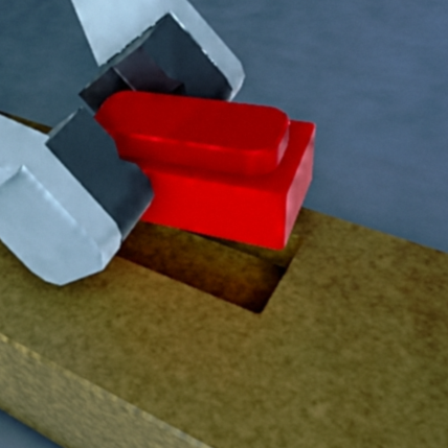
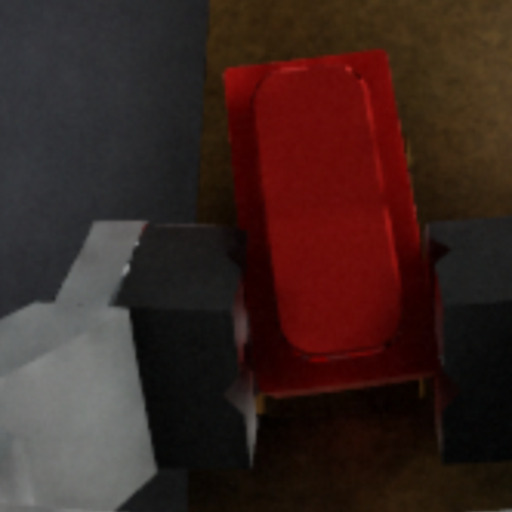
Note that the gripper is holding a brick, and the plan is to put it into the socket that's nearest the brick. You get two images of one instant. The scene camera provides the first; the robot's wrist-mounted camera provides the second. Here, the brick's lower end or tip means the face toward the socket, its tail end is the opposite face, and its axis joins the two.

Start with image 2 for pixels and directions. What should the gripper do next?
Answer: Tilt the brick's tail end 4° up in the image, pivoting on its lower end. Turn it 7° clockwise, as seen from its tail end. Move the brick 0.9 mm down in the image. Then guide it straight in.
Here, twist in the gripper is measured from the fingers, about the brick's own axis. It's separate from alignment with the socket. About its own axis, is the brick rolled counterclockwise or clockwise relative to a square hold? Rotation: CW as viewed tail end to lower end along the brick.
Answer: Counterclockwise
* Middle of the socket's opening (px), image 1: (183, 237)
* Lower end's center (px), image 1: (189, 192)
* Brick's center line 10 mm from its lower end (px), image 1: (186, 141)
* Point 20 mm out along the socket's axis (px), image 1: (186, 144)
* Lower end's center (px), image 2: (330, 236)
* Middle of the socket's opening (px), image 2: (335, 269)
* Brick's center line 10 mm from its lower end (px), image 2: (326, 214)
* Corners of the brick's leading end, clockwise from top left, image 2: (235, 101), (386, 82), (438, 376), (269, 398)
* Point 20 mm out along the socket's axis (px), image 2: (323, 218)
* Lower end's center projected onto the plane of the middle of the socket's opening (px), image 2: (336, 262)
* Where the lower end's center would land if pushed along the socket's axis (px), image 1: (187, 239)
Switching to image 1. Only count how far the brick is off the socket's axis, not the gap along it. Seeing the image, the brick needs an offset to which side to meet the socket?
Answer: The left
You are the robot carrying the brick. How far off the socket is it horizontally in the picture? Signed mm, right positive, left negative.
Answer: +0.7 mm
